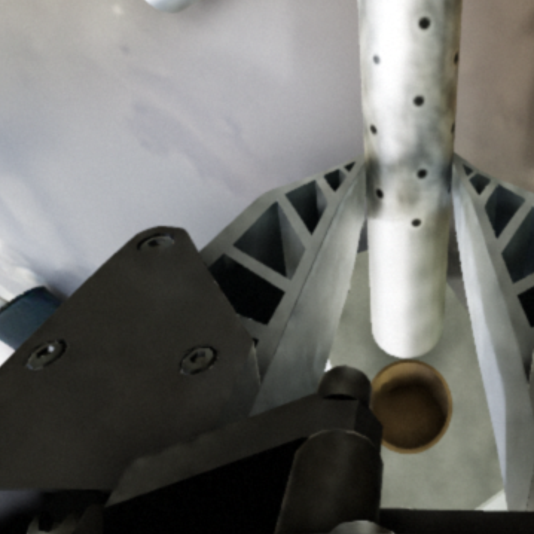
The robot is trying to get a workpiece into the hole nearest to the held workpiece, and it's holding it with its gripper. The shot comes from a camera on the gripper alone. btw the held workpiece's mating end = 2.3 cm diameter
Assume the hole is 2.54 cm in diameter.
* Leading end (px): [407, 324]
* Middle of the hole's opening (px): [408, 402]
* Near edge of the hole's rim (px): [407, 449]
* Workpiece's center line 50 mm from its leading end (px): [408, 197]
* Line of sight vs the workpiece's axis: 38°
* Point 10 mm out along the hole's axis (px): [409, 383]
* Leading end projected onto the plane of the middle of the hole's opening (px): [406, 364]
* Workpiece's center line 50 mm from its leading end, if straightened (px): [412, 200]
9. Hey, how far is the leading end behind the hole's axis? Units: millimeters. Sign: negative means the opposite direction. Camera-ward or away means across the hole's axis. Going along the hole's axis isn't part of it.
12.0
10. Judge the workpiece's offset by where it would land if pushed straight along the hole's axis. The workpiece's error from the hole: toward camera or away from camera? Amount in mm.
Away from camera, 12.0 mm.
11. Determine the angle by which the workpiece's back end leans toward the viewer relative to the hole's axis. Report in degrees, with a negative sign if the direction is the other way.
-2
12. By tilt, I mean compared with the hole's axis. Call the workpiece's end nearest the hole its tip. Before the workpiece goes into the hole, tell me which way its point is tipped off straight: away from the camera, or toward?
Toward
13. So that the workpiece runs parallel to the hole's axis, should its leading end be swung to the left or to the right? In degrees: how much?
Left, 1°
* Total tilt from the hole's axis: 2°
